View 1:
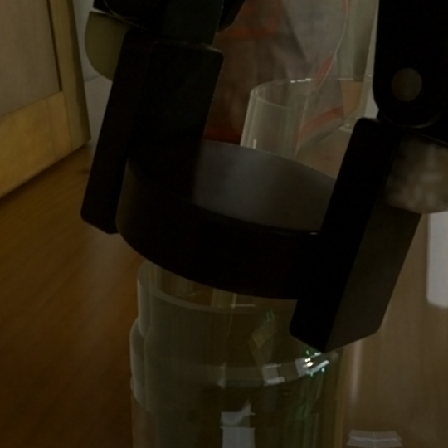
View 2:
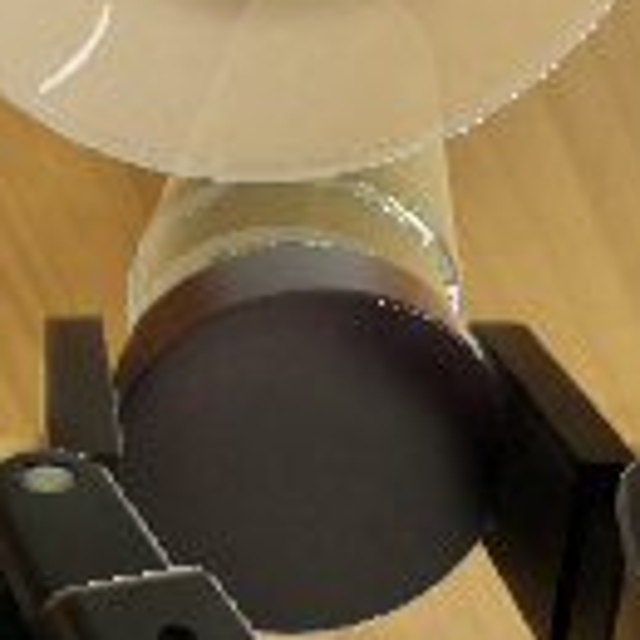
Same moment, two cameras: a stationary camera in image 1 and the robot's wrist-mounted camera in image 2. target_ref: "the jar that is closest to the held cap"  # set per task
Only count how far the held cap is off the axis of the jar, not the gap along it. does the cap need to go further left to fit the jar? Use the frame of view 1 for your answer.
no

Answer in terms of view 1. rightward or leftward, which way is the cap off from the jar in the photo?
leftward

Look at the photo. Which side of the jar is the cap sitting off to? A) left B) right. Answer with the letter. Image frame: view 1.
A

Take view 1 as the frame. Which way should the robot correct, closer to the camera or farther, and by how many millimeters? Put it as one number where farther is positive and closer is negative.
+2.2 mm

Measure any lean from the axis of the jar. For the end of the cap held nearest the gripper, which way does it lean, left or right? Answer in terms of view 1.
right

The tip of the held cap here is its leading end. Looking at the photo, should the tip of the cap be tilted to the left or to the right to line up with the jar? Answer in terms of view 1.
To the right.

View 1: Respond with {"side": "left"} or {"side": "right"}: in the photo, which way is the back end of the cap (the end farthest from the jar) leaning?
{"side": "right"}

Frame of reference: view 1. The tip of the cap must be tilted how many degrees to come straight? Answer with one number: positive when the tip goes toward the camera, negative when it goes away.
+3°

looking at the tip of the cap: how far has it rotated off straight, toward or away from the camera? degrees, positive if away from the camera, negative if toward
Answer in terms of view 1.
+3°
